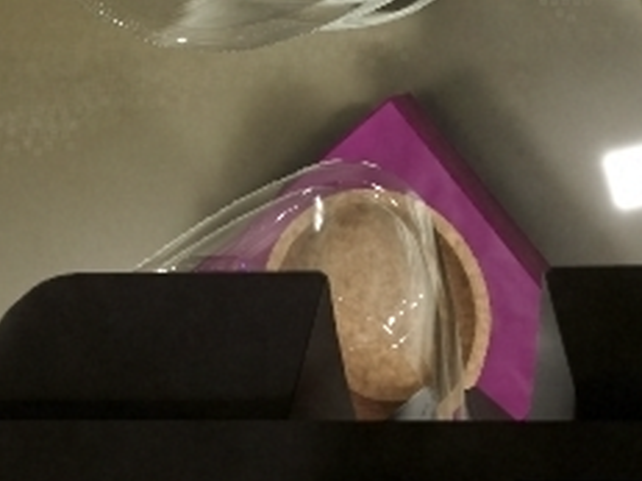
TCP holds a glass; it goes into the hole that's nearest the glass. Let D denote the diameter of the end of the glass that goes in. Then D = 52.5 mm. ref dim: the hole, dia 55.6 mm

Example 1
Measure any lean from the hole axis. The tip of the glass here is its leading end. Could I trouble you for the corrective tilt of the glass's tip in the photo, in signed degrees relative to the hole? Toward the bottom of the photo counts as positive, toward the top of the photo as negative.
+17°
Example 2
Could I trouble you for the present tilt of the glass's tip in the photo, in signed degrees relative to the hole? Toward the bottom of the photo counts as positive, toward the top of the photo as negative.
-17°
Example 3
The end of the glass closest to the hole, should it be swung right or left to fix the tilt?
It should be swung right.
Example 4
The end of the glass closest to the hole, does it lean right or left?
It leans left.
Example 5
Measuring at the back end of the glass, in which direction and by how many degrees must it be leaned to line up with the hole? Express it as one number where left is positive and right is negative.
+3°
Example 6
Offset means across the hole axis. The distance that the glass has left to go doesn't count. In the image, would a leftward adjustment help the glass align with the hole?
No
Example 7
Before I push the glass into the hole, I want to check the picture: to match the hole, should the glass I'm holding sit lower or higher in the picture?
lower
